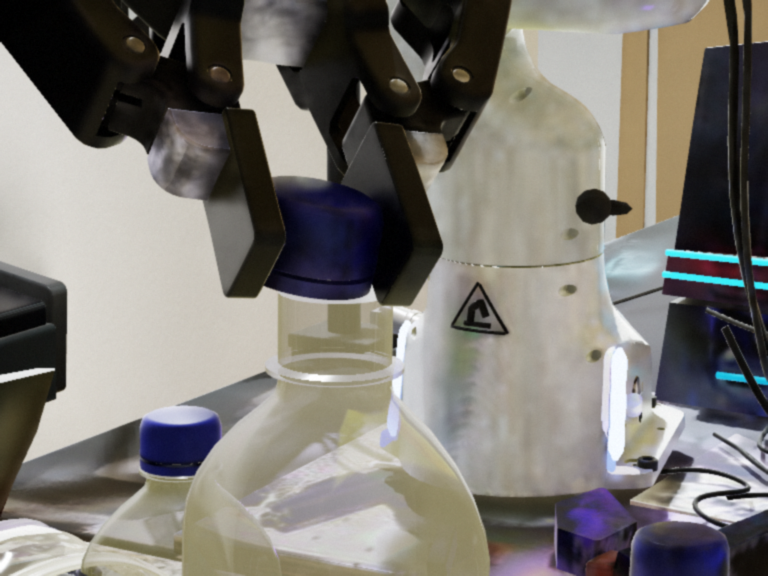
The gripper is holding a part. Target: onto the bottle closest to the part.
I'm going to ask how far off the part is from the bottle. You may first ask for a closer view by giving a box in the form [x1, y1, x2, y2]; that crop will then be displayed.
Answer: [190, 90, 480, 380]
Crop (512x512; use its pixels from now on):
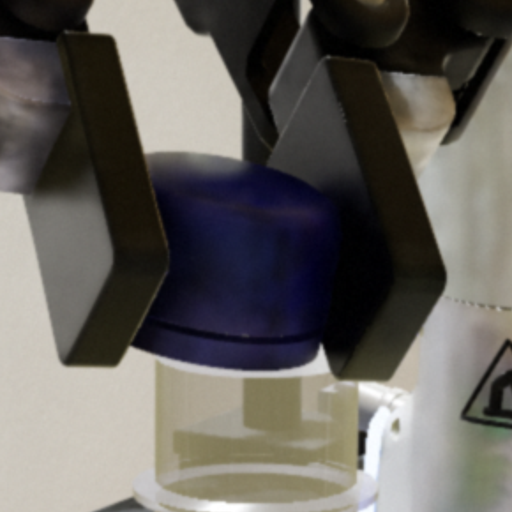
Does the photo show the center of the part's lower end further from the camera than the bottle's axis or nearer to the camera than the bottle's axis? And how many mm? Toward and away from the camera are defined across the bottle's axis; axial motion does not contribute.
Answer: nearer, 8.2 mm
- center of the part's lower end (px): (198, 329)
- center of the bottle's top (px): (257, 354)
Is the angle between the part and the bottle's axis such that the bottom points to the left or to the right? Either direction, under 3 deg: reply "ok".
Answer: left
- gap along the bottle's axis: 5.0 mm
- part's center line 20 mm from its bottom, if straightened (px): (197, 170)
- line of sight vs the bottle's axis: 78 deg
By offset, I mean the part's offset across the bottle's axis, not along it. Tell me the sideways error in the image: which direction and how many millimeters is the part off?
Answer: Left, 7.4 mm
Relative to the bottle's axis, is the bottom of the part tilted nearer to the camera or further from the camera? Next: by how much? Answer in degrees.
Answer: further, 5 deg
